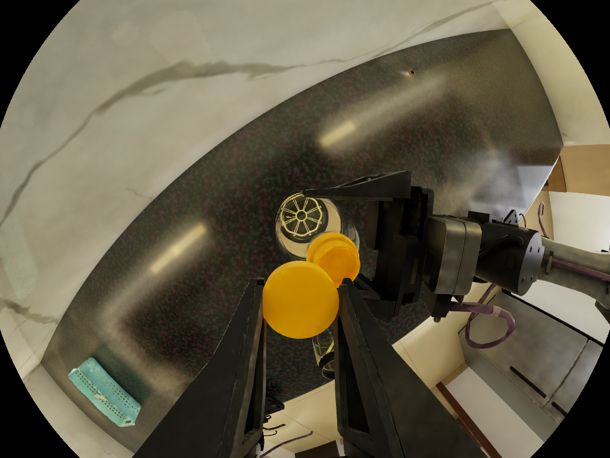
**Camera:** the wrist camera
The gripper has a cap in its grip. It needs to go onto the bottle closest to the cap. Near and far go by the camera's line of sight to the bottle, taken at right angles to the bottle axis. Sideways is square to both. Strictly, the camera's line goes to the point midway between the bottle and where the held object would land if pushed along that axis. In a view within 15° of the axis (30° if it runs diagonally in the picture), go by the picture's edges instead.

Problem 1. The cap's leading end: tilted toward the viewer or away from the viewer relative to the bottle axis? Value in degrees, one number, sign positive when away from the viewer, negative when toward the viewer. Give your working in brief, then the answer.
Leading end at (299, 295)
10 mm back along its center line: (300, 302)
If it were straight, that would be at (301, 307)
The difference has a component of 4.2 px toward the viewer
At about 2.37 px/mm, that's 4.2 / 2.37 = 1.8 mm
Its tail end leans asin(1.8 / 10) = 10° that way, so its leading end points away from the viewer
=> 10

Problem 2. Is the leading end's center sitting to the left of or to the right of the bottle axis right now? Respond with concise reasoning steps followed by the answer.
Leading end at (299, 295), bottle at (338, 267)
Gap along the axis ≈ 28.3 mm
Pushed straight on, it lands at (295, 271)
Its miss has a component of 41.7 px to the left
Scale that way ≈ 1.87 px/mm
Offset = 41.7 / 1.87 = 22.3 mm
=> left
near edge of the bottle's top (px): (330, 247)
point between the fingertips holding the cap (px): (300, 288)
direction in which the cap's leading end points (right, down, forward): [-0.06, 0.02, 1.00]
